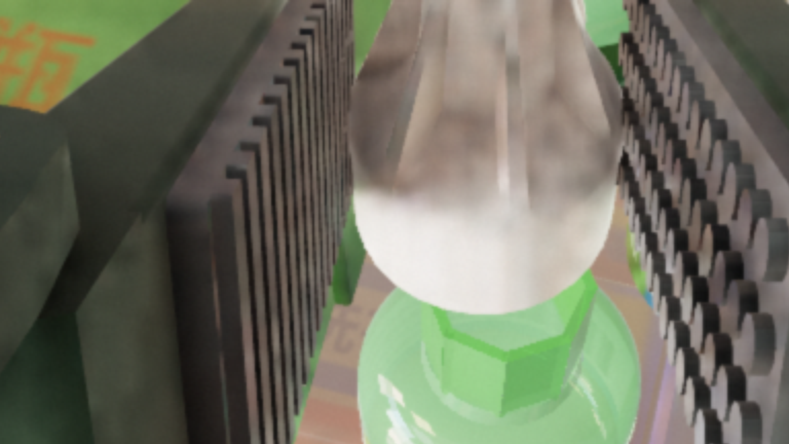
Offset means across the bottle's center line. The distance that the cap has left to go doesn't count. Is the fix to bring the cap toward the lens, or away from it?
Away from the lens, 3.0 mm.
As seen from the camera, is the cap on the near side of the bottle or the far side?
near
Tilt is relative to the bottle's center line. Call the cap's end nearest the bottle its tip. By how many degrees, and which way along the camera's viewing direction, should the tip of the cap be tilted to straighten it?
2° toward the camera
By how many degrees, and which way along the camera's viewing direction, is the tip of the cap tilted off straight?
2° away from the camera
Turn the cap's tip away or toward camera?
toward
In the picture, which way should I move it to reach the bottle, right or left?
right
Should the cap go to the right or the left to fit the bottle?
It should go to the right.
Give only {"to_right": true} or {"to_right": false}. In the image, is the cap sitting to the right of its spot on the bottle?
{"to_right": false}
